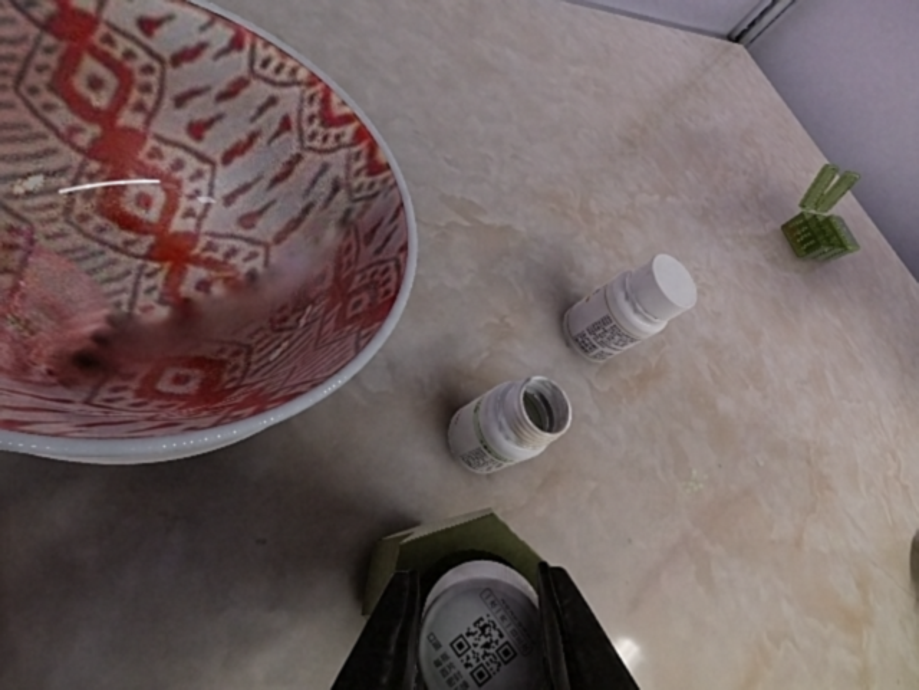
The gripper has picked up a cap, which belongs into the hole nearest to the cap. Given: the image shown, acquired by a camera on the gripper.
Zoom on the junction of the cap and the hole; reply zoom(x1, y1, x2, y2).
zoom(370, 390, 670, 690)
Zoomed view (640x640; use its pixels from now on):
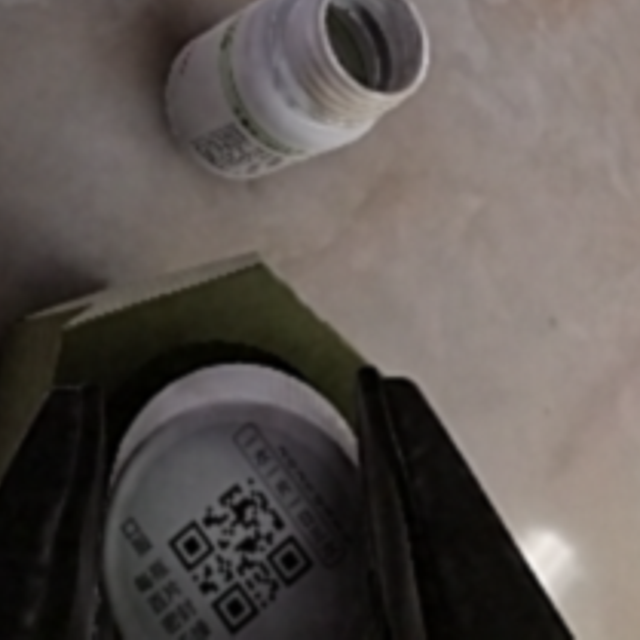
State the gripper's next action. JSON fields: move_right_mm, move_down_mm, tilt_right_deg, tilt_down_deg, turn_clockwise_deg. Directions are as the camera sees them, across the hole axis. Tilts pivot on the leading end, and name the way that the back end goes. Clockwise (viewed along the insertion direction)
{"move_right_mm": -2.3, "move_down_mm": -0.2, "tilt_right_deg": 1, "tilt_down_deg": -5, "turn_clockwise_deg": 0}
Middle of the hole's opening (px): [218, 491]
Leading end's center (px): [240, 504]
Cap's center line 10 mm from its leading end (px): [240, 546]
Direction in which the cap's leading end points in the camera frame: [0.05, 0.21, 0.98]
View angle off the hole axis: 14°
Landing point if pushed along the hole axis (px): [240, 494]
